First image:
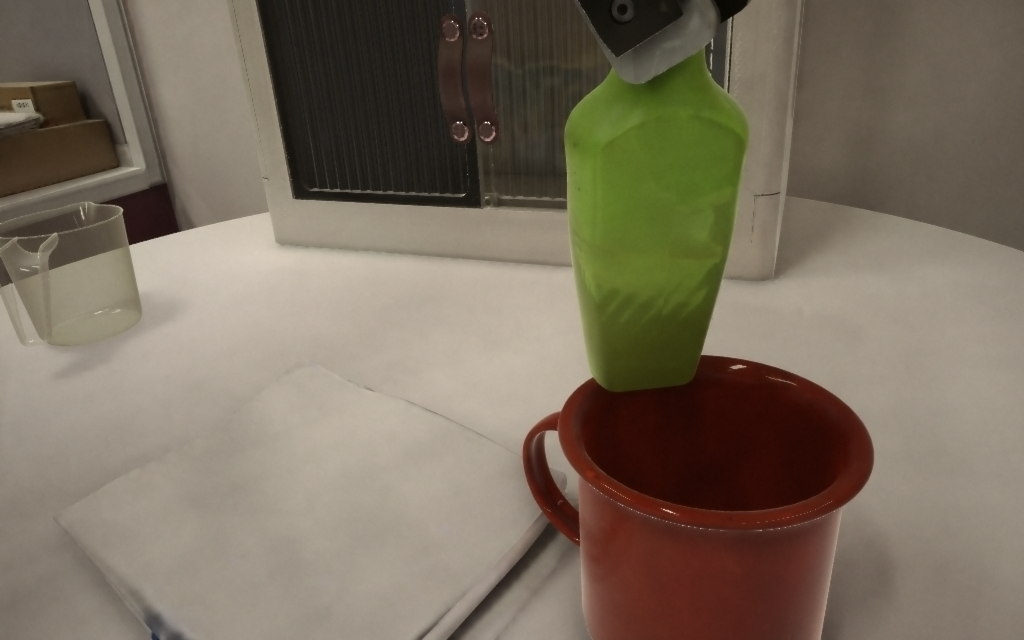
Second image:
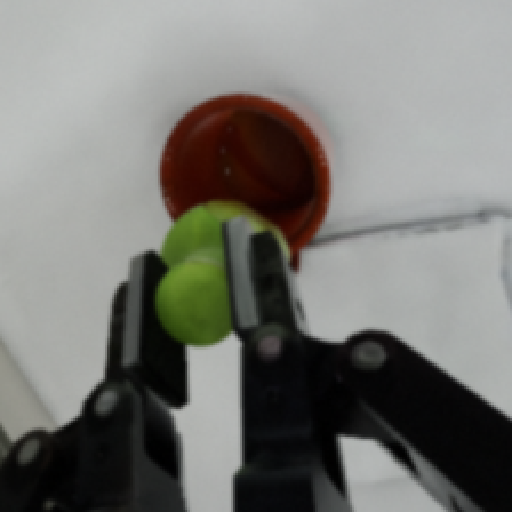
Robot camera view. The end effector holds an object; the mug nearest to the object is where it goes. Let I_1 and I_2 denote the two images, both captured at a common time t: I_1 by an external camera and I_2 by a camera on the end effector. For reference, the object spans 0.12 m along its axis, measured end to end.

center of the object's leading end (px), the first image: (641, 363)
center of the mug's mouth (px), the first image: (707, 420)
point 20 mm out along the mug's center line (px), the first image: (711, 362)
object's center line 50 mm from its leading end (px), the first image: (650, 227)
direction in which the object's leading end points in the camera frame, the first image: [0.07, 0.77, 0.64]
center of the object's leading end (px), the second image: (246, 233)
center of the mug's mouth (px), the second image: (238, 185)
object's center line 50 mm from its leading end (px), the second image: (233, 251)
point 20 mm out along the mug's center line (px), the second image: (226, 195)
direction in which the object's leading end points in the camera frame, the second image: [0.21, -0.07, 0.98]
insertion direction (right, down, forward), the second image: [0.36, -0.27, 0.89]
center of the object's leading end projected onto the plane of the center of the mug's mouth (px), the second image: (254, 223)
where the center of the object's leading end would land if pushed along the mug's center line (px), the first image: (640, 404)
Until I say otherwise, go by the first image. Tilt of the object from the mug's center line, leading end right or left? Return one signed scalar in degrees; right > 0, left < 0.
-3
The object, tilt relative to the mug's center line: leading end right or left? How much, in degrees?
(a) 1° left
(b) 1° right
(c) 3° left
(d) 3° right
c
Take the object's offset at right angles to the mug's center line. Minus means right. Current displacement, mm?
20.6 mm
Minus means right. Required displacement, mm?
-20.6 mm
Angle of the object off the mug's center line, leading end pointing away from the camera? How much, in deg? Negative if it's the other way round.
15
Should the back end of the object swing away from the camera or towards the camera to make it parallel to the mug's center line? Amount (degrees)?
away, 15°
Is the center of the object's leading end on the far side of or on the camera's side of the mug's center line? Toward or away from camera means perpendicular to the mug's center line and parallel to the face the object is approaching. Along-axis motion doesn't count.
far side
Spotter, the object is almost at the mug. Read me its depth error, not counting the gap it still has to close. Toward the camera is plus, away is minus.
-6.8 mm
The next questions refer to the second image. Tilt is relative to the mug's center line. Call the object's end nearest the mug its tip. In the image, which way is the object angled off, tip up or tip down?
Tip down
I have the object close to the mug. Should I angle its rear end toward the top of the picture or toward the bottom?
Bottom
